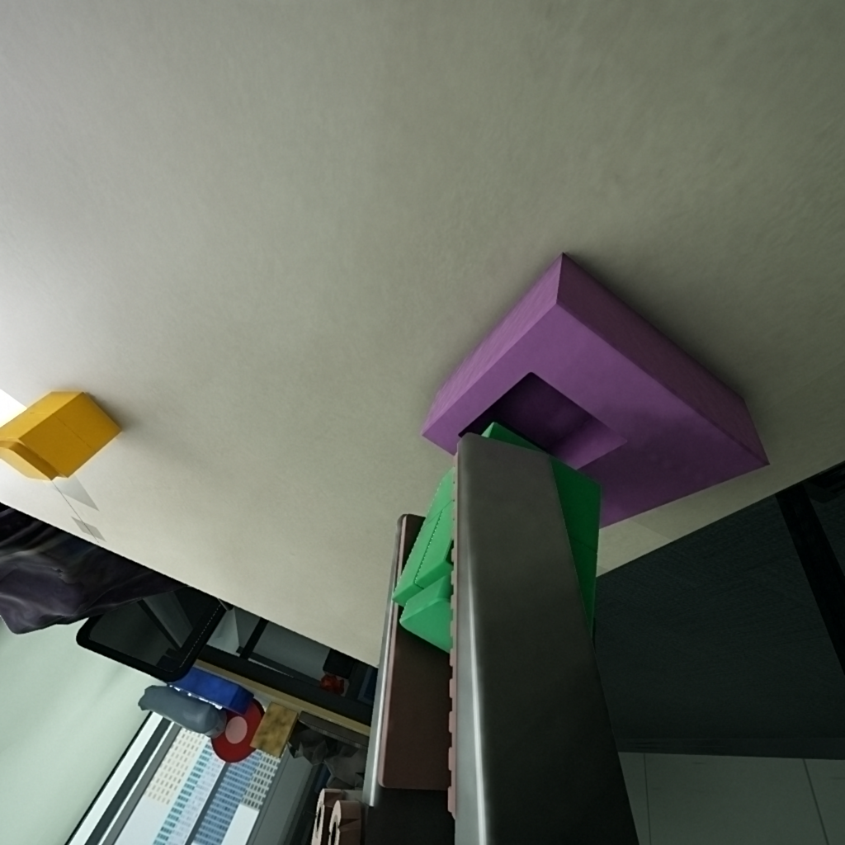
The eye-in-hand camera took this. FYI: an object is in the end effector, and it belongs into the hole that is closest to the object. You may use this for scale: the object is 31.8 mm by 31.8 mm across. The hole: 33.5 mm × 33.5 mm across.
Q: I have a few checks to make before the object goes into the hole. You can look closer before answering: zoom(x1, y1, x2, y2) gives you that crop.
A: zoom(260, 200, 640, 580)
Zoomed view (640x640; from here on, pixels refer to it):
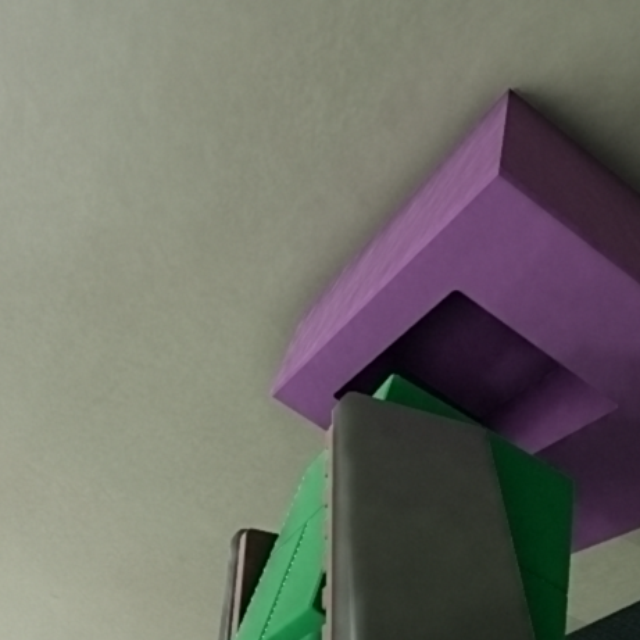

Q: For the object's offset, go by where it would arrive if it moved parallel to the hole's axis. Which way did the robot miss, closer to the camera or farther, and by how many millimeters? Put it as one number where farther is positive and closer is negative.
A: +4.9 mm

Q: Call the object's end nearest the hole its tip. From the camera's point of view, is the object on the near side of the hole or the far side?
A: The far side.

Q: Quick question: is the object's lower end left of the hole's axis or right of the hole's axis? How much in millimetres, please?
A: 4.1 mm left

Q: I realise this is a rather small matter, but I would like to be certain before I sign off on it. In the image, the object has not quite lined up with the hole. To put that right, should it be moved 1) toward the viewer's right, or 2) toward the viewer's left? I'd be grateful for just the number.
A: 1

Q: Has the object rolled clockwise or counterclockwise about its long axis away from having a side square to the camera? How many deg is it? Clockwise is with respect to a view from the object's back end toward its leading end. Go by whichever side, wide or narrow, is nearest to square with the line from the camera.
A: 23.3 degrees clockwise

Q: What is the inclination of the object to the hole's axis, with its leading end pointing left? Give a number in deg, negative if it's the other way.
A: -3.8

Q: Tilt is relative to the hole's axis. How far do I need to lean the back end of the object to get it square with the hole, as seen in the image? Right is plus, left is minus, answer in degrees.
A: 3.8°

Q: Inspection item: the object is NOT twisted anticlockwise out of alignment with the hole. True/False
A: False

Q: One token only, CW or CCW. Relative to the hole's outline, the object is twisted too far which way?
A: CCW

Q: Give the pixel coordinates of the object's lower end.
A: (427, 475)

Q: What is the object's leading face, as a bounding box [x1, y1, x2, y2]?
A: [305, 371, 577, 557]

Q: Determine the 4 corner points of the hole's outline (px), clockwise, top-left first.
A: (331, 395), (455, 287), (620, 406), (471, 487)

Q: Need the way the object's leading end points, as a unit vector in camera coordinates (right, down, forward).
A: [0.35, -0.66, 0.67]

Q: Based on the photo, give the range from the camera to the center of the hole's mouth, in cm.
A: 11.8 cm

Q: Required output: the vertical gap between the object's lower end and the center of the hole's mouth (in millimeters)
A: 13.4

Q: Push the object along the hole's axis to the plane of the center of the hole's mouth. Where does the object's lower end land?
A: (437, 416)
